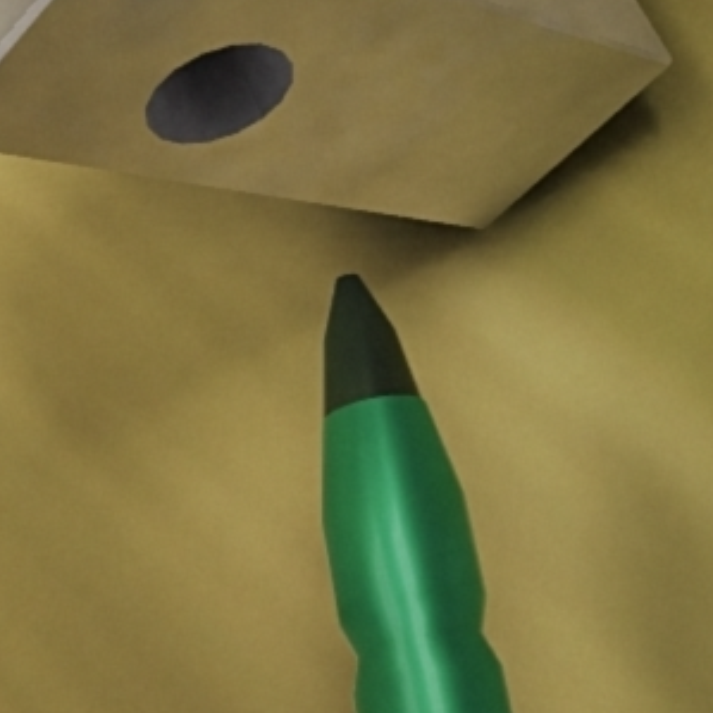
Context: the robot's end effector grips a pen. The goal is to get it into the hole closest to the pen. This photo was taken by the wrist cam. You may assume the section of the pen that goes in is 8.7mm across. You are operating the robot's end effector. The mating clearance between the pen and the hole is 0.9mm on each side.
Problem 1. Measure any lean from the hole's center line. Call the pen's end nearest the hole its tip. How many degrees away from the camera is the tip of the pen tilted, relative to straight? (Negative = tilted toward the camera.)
-4°
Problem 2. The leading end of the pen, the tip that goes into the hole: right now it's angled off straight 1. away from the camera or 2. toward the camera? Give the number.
2
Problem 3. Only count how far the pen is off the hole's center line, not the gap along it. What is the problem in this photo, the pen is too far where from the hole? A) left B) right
B
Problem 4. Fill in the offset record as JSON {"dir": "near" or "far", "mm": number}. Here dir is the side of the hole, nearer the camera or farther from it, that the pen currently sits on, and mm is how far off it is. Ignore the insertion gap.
{"dir": "far", "mm": 1.9}
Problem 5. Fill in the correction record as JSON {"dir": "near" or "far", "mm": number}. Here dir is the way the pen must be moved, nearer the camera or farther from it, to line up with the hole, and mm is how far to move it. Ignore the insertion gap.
{"dir": "near", "mm": 1.9}
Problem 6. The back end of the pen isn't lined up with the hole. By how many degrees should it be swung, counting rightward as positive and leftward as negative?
+12°
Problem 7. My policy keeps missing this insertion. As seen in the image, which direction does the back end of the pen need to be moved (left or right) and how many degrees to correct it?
Right, 12 degrees
